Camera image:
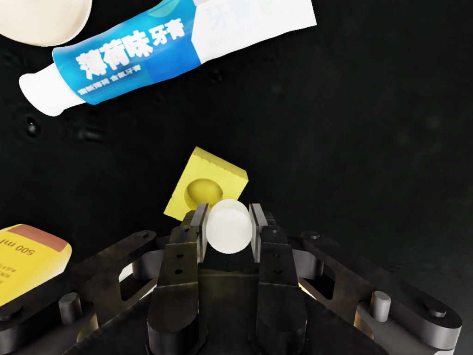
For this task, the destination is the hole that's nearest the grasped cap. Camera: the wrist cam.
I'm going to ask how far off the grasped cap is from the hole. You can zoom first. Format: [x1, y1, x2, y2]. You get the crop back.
[150, 150, 300, 300]
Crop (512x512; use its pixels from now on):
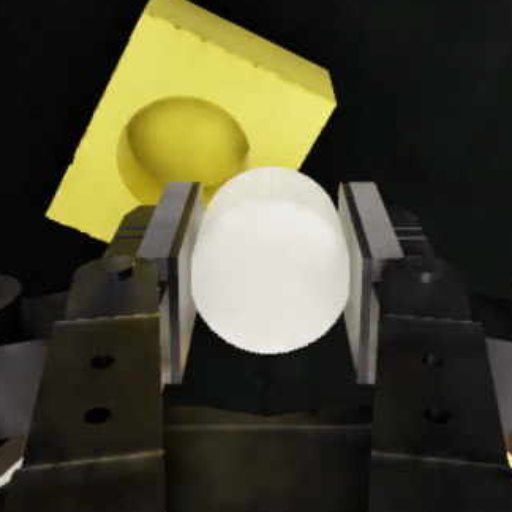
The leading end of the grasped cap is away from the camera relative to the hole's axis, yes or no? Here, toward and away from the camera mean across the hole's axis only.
yes
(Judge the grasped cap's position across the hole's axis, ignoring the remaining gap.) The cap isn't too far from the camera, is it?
Yes, it is.
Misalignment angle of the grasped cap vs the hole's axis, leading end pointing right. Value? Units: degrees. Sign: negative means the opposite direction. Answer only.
2
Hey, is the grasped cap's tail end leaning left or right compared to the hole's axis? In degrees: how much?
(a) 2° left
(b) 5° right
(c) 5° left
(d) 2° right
a
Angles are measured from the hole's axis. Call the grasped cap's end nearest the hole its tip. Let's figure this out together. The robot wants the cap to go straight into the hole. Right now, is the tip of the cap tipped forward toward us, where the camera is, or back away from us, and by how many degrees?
Back away from us, 13 degrees.
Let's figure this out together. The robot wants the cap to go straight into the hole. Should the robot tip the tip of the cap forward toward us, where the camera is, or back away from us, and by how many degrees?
Forward toward us, 13 degrees.
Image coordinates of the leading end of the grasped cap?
(271, 234)
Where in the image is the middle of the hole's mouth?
(183, 158)
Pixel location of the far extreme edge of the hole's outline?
(179, 217)
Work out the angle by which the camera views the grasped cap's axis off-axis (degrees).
18
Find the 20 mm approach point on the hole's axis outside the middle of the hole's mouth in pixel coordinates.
(174, 199)
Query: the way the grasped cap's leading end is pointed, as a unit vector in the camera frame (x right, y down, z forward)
[-0.03, -0.13, 0.99]
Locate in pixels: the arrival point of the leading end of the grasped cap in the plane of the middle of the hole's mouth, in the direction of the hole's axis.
(270, 185)
